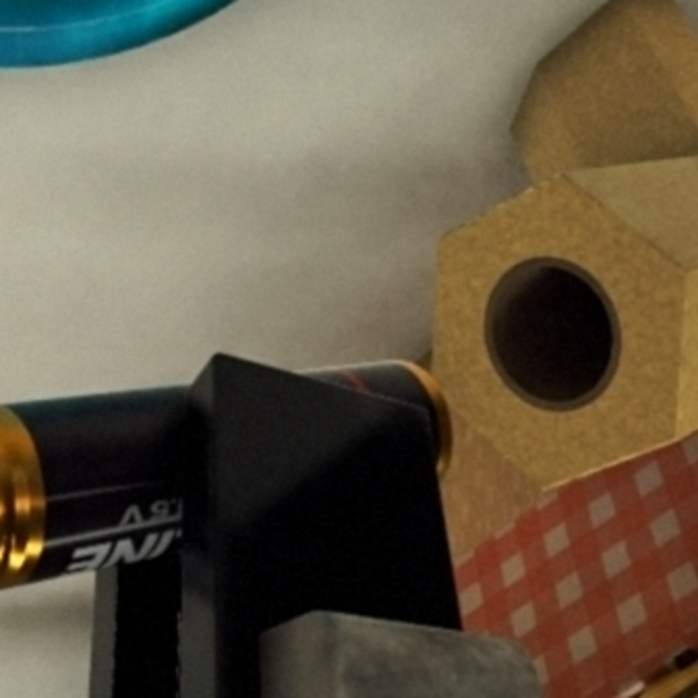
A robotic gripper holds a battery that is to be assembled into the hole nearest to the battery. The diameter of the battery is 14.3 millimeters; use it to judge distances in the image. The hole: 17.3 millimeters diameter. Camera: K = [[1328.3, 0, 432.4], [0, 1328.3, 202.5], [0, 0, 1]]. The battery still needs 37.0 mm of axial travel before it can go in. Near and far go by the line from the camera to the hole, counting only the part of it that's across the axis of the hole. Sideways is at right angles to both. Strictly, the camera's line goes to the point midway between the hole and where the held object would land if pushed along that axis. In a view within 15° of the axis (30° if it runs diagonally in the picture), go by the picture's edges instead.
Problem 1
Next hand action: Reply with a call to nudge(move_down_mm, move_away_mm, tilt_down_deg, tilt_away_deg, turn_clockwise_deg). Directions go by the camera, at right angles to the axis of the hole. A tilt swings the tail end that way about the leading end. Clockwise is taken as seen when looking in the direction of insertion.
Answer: nudge(-4.6, 1.5, 8, -11, 0)
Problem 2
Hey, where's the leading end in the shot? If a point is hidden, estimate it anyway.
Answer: (409,429)
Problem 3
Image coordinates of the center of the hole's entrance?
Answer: (550,334)
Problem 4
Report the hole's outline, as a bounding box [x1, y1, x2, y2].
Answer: [491, 266, 612, 401]
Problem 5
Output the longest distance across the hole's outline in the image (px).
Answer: 138 px
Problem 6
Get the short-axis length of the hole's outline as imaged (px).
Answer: 117 px
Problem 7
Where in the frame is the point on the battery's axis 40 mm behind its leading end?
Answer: (47,488)
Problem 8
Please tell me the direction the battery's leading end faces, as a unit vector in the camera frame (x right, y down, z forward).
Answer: [0.72, 0.00, 0.70]
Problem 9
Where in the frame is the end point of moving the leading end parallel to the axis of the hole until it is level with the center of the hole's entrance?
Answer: (573,365)
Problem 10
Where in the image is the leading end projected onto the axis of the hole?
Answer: (383,390)
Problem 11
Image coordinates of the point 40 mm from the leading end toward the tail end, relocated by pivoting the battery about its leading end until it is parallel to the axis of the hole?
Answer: (118,542)
